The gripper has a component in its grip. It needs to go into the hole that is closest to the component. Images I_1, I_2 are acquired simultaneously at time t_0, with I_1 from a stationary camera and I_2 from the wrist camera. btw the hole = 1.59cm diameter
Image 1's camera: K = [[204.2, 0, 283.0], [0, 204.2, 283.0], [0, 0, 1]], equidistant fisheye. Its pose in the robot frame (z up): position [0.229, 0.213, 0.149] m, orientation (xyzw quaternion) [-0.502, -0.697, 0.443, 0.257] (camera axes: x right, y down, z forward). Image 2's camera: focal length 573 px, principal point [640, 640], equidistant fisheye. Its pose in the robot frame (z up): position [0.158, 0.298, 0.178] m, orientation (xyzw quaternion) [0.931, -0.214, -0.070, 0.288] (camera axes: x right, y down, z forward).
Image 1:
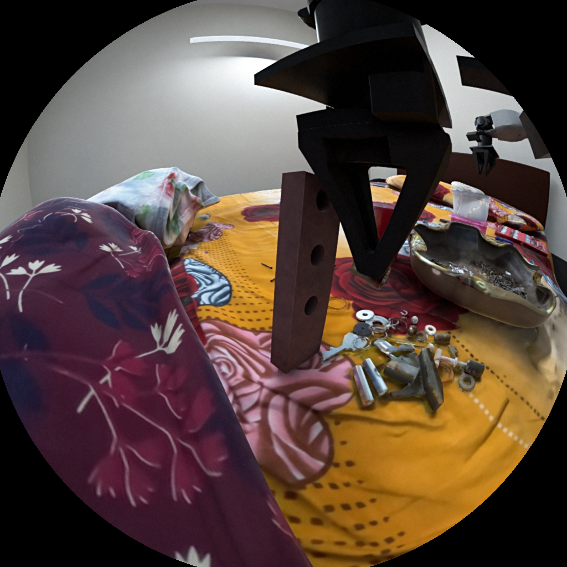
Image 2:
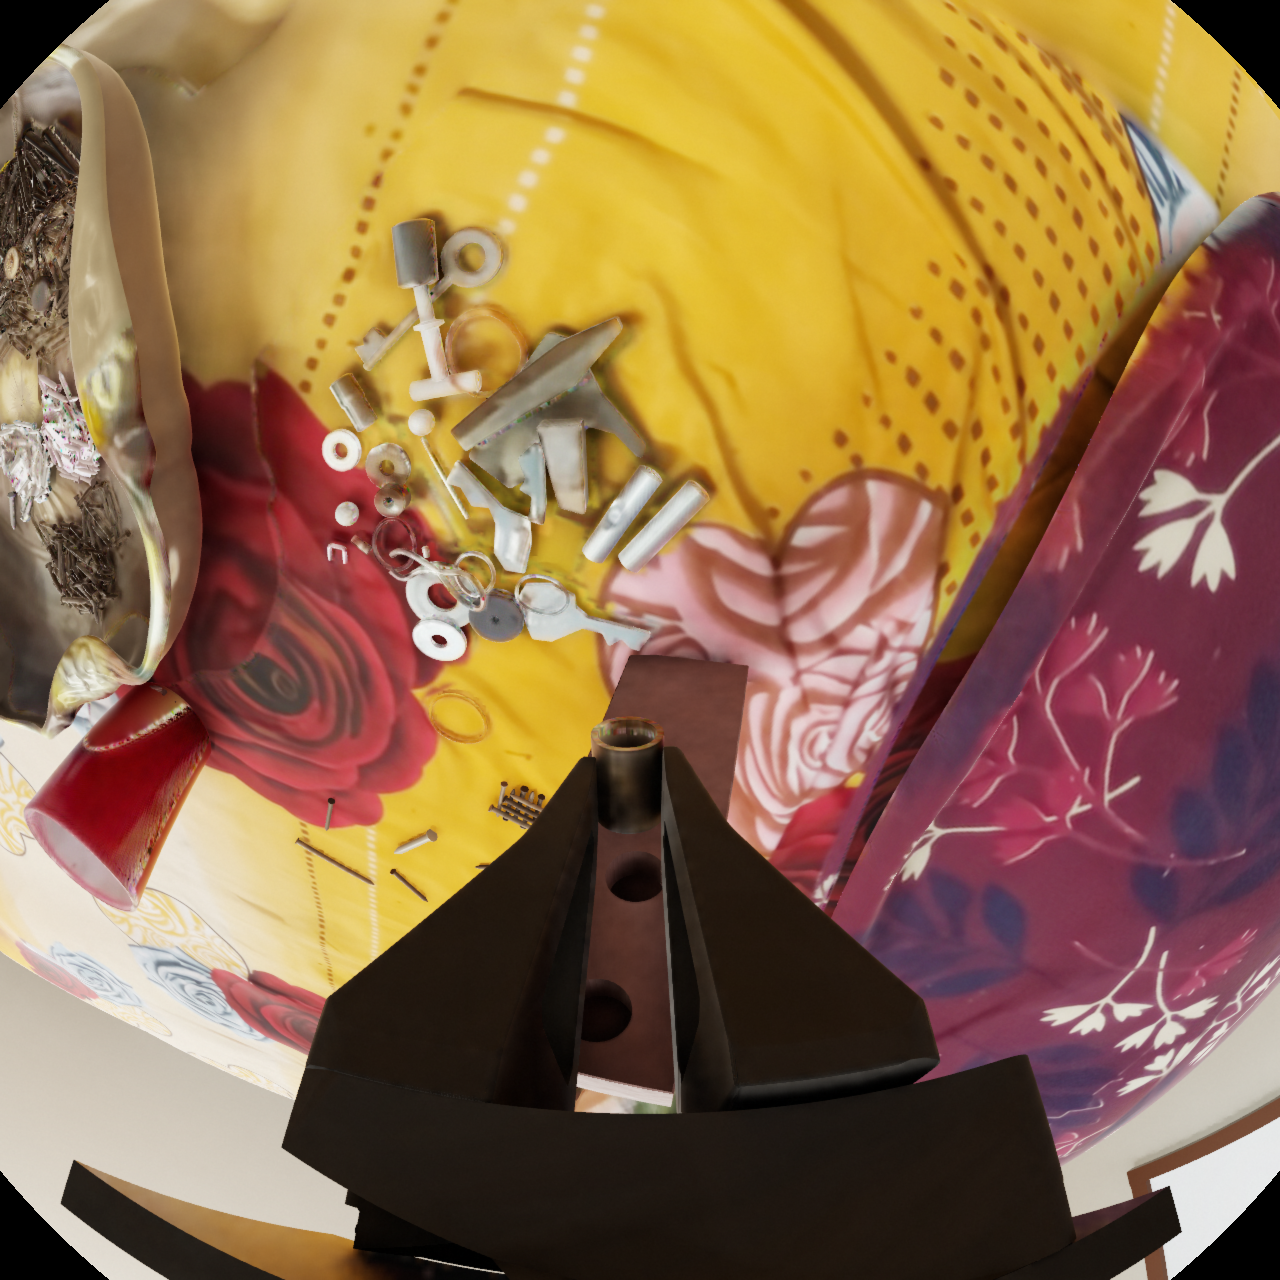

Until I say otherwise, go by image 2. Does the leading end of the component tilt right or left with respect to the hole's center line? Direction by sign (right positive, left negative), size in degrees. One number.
-0.7

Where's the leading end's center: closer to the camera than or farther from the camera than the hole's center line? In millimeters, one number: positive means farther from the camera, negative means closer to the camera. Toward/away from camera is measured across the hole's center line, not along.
-3

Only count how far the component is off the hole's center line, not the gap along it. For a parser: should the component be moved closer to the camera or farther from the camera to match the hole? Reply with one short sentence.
It should be moved farther from the camera.

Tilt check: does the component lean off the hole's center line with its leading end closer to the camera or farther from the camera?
closer

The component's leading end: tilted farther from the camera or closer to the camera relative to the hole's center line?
closer
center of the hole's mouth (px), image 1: [317, 255]
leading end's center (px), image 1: [357, 262]
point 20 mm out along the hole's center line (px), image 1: [342, 262]
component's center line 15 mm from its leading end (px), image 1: [377, 274]
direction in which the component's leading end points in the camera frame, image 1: [-0.69, -0.52, 0.51]
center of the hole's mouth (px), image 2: [636, 875]
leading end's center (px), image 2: [630, 813]
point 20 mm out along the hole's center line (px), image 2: [633, 831]
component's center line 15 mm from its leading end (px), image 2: [628, 754]
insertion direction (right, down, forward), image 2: [0.02, 0.82, 0.57]
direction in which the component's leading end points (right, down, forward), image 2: [0.02, 0.95, 0.33]
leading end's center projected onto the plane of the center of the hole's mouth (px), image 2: [634, 884]
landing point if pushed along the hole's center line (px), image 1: [318, 252]

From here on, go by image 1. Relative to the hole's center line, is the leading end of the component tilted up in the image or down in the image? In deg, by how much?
up, 13.9°

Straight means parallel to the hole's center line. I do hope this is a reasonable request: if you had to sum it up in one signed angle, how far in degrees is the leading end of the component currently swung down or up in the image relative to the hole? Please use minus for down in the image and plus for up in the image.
+13.9°

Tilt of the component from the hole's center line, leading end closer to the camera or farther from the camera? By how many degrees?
closer, 7.0°

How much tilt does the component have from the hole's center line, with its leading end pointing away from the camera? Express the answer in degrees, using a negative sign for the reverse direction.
-7.0
